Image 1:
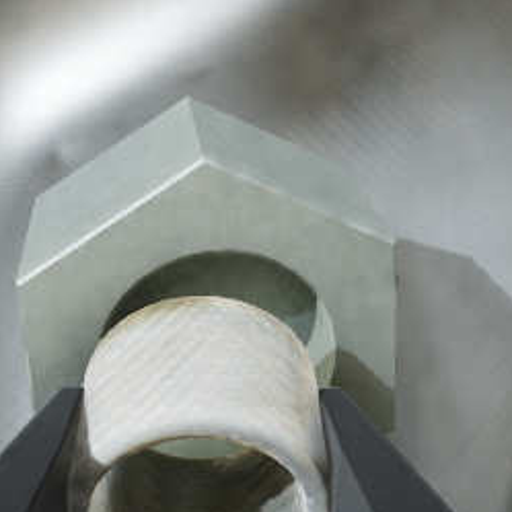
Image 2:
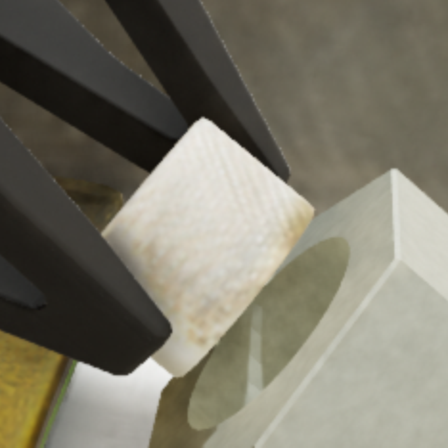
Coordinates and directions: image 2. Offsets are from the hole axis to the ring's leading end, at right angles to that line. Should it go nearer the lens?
Yes
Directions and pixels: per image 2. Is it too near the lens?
No
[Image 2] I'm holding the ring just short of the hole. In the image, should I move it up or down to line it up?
down
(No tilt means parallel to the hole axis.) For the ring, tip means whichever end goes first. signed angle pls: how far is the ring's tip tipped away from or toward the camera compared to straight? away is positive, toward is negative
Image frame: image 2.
-11.0°
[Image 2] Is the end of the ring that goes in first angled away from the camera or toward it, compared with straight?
toward
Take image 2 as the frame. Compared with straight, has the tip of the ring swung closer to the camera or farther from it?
closer
